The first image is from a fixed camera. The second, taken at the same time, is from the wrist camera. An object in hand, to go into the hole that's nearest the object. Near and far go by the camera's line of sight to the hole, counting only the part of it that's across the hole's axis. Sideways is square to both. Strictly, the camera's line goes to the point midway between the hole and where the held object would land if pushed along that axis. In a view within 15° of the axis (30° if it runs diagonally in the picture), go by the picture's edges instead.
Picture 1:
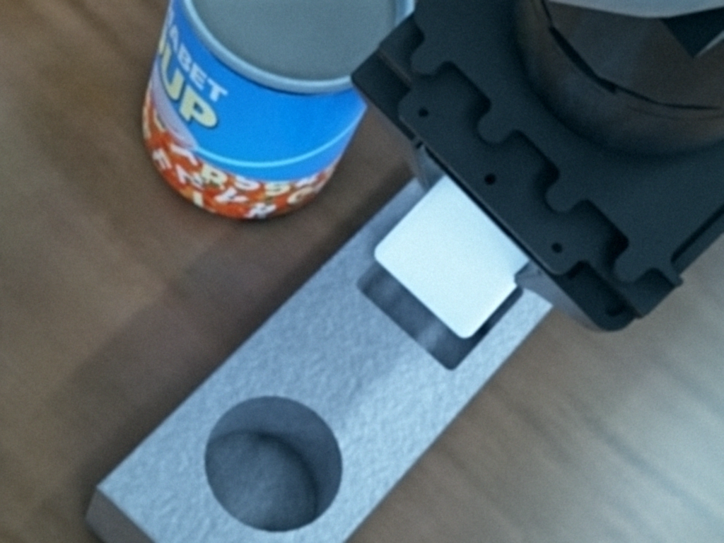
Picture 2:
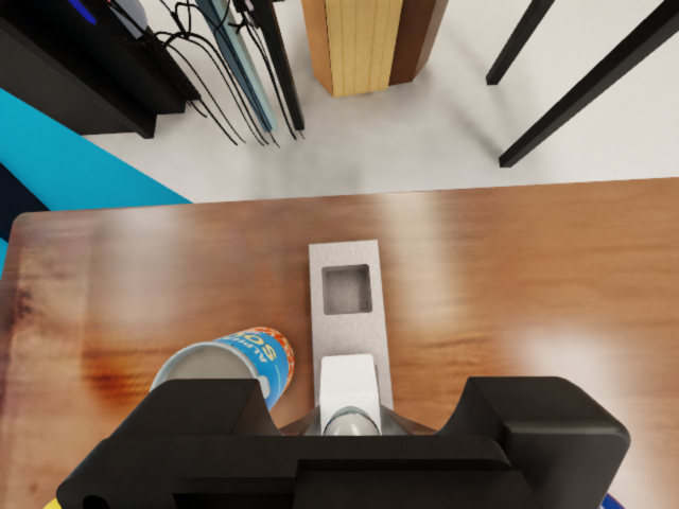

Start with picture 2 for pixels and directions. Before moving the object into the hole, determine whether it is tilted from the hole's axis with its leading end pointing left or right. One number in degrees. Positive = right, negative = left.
-2
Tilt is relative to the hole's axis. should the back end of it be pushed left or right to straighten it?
left
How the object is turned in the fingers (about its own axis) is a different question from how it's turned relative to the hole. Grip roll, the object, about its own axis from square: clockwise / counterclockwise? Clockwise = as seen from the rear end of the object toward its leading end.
counterclockwise
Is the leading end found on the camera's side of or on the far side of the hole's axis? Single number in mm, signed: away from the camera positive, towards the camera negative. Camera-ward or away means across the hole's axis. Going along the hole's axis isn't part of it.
-8.9
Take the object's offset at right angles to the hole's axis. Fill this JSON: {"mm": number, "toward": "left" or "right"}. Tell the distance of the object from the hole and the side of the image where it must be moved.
{"mm": 3.6, "toward": "right"}
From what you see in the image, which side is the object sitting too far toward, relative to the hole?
The left
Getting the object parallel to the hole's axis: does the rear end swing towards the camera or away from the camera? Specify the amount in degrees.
towards, 4°
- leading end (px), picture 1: (455, 257)
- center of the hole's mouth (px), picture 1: (441, 287)
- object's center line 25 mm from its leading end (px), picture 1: (481, 226)
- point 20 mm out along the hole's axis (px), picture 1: (463, 259)
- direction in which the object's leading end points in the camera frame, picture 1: [-0.23, 0.34, 0.91]
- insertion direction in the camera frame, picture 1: [-0.26, 0.41, 0.87]
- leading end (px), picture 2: (348, 380)
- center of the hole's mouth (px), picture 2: (353, 392)
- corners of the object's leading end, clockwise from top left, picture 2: (321, 356), (371, 353), (376, 406), (324, 409)
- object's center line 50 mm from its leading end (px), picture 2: (350, 422)
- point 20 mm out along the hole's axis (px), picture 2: (353, 404)
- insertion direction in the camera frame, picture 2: [0.05, 0.18, 0.98]
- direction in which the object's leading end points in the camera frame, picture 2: [0.02, 0.11, 0.99]
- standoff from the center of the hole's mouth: 3.2 mm
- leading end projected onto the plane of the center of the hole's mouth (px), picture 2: (348, 379)
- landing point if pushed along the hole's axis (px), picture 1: (452, 262)
